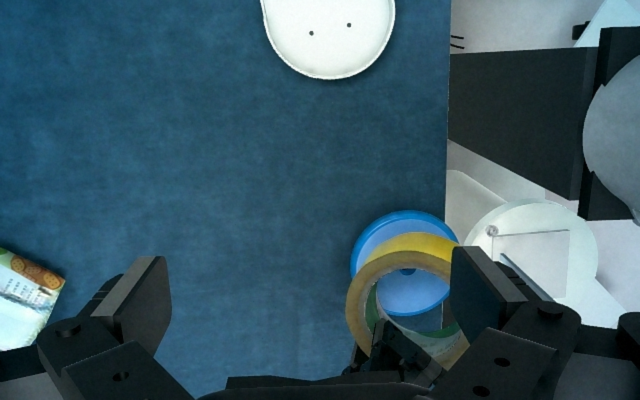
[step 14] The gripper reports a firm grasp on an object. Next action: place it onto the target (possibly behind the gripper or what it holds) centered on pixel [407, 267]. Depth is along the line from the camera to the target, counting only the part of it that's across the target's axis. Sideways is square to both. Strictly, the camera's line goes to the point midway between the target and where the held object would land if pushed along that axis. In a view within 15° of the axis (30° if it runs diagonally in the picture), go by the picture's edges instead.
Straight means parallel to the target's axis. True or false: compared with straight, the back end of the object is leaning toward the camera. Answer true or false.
true
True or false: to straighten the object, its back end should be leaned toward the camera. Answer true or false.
false
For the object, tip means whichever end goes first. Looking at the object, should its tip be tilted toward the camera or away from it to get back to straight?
toward
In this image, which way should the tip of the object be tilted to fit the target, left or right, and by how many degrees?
Left, 18 degrees
